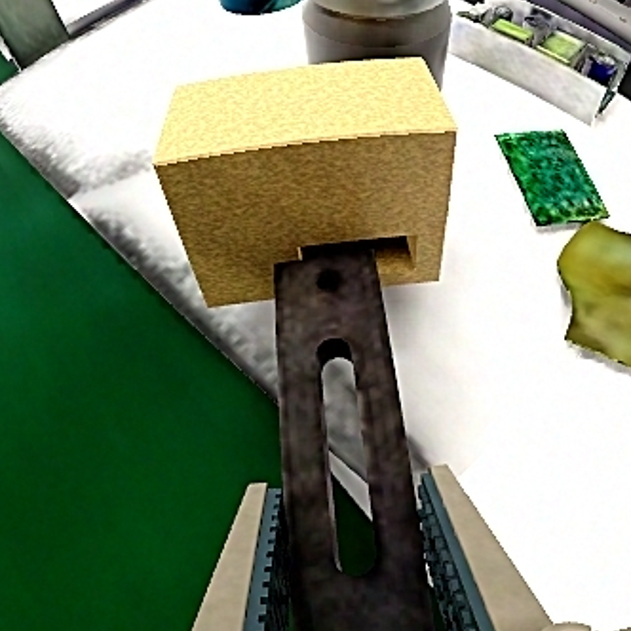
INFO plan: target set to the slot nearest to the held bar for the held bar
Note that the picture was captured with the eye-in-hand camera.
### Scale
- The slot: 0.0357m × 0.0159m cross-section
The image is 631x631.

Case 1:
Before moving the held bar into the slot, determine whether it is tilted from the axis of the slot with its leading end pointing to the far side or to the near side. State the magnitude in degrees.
near side, 2 deg
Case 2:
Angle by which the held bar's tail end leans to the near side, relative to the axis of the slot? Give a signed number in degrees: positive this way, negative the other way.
-2
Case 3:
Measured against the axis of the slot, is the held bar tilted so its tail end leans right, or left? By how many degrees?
left, 1 deg
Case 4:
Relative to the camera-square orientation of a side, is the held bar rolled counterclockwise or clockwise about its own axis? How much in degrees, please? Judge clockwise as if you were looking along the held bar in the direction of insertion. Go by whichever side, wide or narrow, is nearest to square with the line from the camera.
counterclockwise, 4 deg
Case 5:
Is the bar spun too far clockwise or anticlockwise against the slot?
anticlockwise
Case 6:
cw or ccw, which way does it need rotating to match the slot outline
cw
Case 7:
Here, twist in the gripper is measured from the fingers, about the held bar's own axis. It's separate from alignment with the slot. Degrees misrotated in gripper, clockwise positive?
-5°
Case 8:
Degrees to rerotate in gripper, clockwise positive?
+5°
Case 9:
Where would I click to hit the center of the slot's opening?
[358, 258]
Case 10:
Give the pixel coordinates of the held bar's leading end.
[325, 266]
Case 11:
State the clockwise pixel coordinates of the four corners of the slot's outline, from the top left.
[297, 247], [417, 234], [414, 270], [303, 282]
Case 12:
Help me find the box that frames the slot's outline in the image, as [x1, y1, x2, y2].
[297, 234, 417, 282]
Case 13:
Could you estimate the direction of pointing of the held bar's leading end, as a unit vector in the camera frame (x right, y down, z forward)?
[-0.10, -0.86, 0.50]
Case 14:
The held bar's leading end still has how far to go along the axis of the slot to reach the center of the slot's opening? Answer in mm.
1.6 mm
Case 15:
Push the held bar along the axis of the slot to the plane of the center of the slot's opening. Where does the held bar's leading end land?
[325, 262]
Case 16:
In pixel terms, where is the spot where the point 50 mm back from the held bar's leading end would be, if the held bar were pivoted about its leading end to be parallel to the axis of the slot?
[342, 413]
